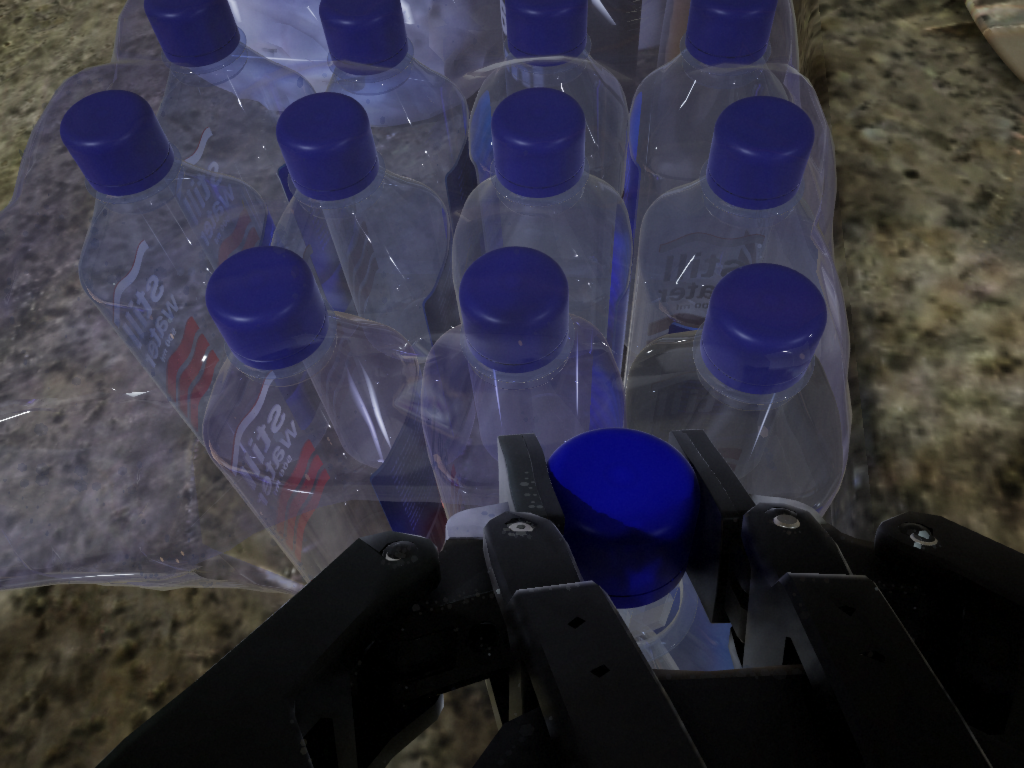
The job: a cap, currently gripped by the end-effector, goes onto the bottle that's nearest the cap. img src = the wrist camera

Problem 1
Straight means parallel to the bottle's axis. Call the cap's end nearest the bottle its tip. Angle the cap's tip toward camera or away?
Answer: away
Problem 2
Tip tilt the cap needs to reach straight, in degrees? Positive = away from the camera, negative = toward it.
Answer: +16.4°
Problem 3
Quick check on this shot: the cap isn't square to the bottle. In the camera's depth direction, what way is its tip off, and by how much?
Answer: Toward the camera, 16.4°
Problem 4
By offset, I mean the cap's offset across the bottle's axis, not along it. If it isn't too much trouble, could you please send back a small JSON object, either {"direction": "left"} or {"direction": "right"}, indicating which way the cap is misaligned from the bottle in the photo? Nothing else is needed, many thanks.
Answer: {"direction": "left"}
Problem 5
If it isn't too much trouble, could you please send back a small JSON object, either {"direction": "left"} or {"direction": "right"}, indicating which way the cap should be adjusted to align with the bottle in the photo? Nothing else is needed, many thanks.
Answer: {"direction": "right"}
